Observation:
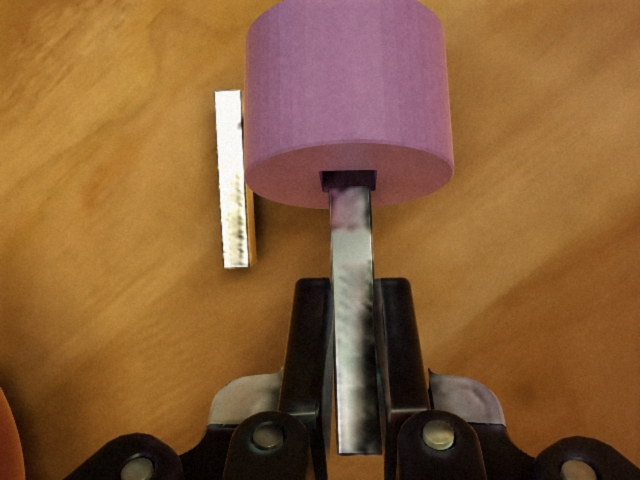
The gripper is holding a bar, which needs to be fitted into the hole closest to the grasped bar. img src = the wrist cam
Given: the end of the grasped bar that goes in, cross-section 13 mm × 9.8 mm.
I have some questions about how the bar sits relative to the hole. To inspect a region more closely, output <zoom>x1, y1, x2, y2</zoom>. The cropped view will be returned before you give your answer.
<zoom>180, 60, 500, 380</zoom>
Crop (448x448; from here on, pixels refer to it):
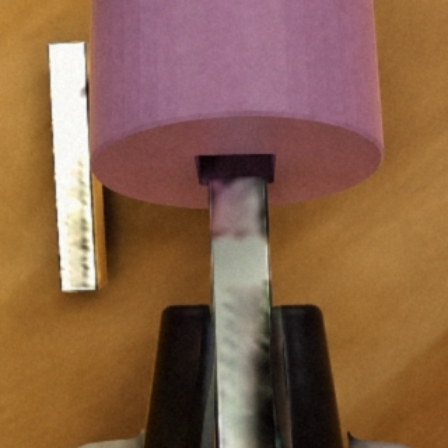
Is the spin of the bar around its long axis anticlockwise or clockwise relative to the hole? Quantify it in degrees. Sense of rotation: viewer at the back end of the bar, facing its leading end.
1° anticlockwise
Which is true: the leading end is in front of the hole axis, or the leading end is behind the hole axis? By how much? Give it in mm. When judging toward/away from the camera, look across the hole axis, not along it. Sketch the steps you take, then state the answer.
Leading end at (238, 188), hole at (235, 170)
Gap along the axis ≈ 1.3 mm
Pushed straight in, it lands at (238, 181)
Its miss has a component of 11.1 px away from the viewer
Scale that way ≈ 1.9 px/mm
Offset = 11.1 / 1.9 = 5.8 mm
Answer: 5.8 mm behind
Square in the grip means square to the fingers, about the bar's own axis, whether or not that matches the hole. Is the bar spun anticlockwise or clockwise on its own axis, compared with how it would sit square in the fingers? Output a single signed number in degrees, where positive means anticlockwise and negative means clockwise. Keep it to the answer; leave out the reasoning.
1
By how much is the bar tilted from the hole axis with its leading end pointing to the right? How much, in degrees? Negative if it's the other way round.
1
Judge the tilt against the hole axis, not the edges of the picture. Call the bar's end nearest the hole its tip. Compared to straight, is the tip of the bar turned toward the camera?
No
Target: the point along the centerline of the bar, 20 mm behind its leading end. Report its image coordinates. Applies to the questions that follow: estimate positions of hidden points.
(240, 307)
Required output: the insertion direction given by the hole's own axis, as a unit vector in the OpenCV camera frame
[-0.02, -0.97, 0.22]
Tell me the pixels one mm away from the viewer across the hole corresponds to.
2.0
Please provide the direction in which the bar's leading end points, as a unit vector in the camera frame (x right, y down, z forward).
[0.00, -0.97, 0.26]
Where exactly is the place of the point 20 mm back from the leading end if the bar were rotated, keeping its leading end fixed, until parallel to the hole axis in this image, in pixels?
(242, 307)
